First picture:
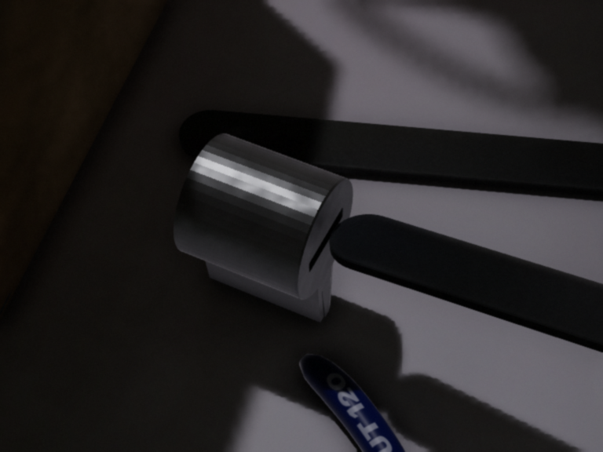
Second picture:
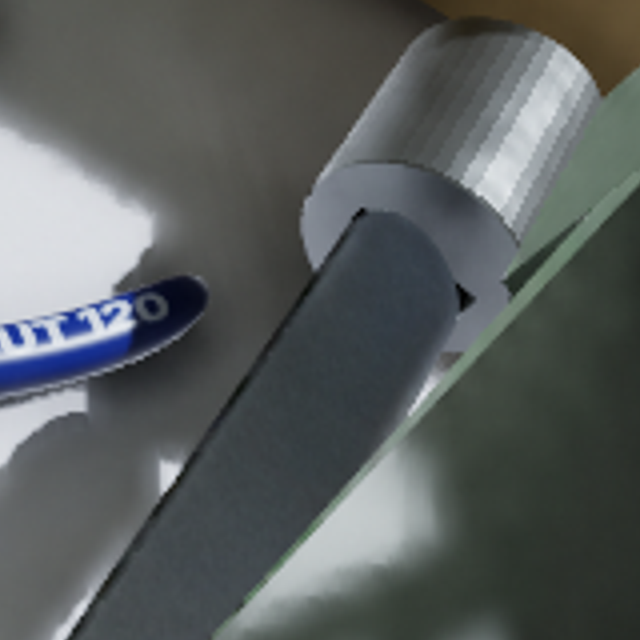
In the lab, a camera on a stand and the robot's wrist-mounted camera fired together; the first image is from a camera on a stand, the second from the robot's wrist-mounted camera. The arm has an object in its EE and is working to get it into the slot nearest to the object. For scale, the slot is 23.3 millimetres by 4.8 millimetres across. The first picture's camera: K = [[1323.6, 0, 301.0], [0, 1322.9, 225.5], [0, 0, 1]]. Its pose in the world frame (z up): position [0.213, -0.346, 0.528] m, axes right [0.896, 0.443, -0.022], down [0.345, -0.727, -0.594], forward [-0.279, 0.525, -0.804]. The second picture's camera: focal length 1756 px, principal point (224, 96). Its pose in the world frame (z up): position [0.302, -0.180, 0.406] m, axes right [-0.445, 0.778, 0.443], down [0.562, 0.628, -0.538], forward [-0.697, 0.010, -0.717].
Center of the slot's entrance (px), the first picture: (326, 239)
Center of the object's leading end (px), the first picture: (334, 231)
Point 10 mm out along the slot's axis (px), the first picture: (356, 251)
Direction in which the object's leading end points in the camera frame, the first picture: [-0.86, -0.28, 0.42]
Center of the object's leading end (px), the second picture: (422, 241)
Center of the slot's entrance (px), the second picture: (412, 260)
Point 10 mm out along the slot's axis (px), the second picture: (388, 301)
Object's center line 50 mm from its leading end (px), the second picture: (302, 438)
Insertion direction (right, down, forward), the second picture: [0.44, -0.56, 0.70]
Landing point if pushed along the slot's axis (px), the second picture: (431, 227)
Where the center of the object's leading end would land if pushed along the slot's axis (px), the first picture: (323, 227)
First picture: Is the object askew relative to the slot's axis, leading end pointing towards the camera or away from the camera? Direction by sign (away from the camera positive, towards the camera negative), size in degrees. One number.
9
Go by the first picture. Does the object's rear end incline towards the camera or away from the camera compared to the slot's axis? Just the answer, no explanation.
Towards
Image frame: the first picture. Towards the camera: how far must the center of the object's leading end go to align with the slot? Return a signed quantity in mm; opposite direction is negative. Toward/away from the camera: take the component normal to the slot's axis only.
-8
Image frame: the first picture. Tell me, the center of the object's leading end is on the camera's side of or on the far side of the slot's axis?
Camera's side
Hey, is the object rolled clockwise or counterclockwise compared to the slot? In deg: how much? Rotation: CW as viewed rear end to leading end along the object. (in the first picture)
Clockwise, 10 degrees
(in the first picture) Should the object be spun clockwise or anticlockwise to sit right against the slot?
anticlockwise
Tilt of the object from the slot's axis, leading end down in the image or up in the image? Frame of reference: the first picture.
Down
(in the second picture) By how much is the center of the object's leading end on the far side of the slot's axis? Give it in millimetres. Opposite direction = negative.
-9
